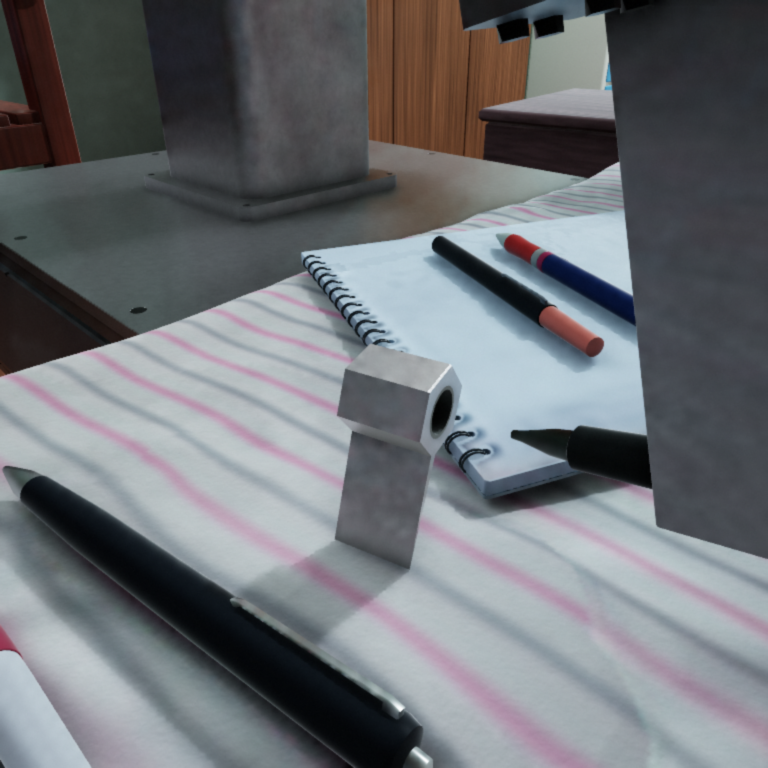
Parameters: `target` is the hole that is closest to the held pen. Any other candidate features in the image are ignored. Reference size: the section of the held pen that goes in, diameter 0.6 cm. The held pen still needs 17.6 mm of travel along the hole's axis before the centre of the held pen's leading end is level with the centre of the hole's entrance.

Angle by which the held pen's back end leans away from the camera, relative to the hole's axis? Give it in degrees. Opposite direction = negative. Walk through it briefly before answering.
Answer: If it were straight, the held pen would be seen about 76° from end-on
It's seen about 56° from end-on
Its back end leans 76 - 56 = 20° toward the camera, so its leading end points away from the camera
Final answer: -20
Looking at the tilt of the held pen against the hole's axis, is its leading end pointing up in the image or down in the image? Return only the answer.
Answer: down
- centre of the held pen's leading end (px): (513, 434)
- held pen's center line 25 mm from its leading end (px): (618, 455)
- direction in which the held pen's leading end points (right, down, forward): [-0.69, -0.11, 0.72]
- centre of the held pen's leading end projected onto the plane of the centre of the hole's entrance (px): (442, 413)
